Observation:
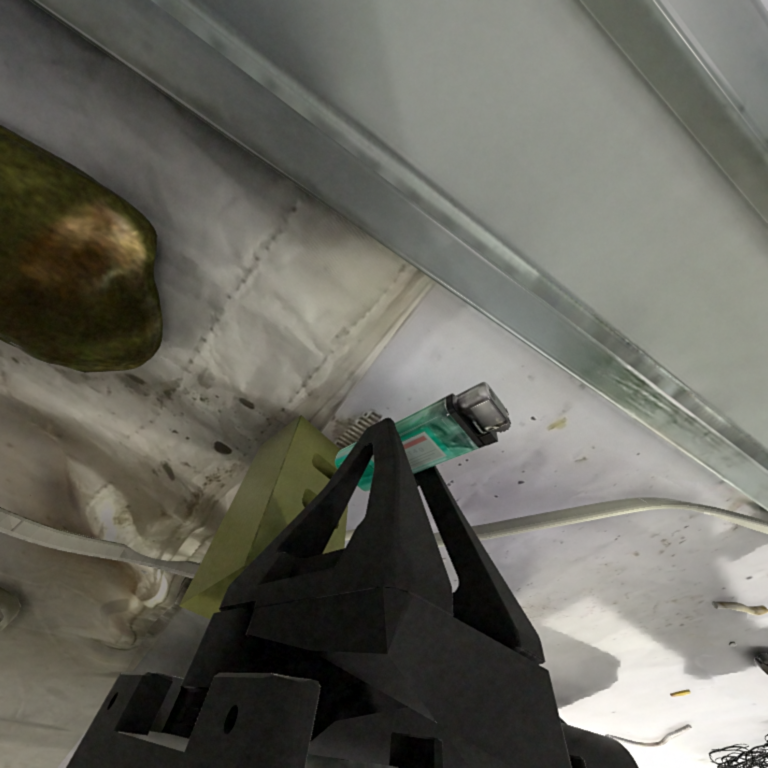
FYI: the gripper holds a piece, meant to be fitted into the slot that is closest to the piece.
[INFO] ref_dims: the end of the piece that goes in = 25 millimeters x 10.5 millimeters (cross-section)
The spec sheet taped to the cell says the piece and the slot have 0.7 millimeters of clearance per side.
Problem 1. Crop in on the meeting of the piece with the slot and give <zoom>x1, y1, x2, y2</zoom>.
<zoom>170, 270, 520, 620</zoom>
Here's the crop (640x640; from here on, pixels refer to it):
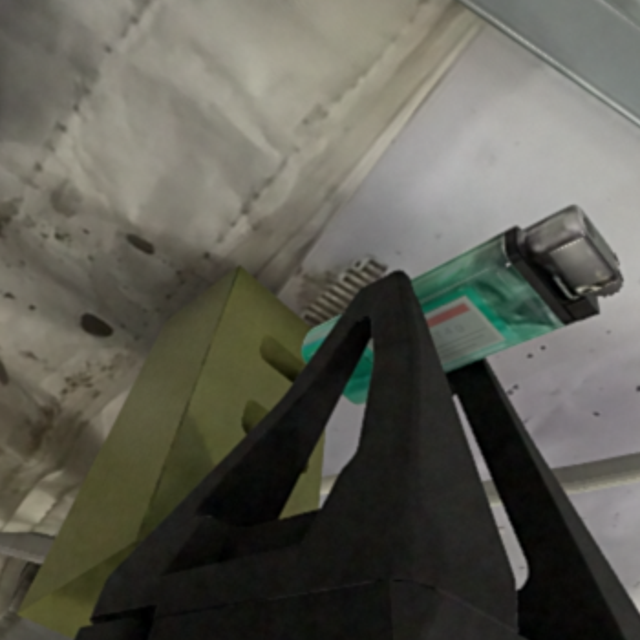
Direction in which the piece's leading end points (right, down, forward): [-0.75, 0.45, 0.48]
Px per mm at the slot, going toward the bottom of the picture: 3.6
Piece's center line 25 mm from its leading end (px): [402, 337]
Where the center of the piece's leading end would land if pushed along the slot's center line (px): [265, 412]
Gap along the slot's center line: 26 mm
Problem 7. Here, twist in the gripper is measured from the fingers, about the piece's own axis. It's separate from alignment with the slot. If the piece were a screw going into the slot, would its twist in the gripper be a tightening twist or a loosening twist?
It would be a tightening twist of 6 degrees.
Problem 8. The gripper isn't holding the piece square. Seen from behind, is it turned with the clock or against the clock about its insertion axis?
It's turned with the clock.
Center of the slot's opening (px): [277, 436]
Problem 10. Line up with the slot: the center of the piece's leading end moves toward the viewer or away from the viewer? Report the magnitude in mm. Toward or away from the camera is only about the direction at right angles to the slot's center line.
0 mm
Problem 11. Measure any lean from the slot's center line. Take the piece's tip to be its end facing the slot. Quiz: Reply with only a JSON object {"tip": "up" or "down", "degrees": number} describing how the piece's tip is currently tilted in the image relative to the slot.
{"tip": "up", "degrees": 7}
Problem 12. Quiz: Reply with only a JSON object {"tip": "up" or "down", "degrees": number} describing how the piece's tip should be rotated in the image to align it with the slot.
{"tip": "down", "degrees": 7}
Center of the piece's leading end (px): [333, 368]
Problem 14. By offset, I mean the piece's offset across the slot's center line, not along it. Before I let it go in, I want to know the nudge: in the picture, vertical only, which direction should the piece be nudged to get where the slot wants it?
Down
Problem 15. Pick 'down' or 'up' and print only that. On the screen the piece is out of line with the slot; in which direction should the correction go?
down
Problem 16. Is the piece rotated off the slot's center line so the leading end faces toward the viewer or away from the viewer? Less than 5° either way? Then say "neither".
Away
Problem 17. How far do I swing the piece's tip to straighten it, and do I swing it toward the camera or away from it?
12°, toward the camera
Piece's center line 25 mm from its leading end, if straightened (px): [405, 322]
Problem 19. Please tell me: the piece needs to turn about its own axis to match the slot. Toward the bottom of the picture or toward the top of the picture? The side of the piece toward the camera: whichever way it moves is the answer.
Down
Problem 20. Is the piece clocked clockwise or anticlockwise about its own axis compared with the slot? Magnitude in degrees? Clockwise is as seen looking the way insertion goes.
3° clockwise
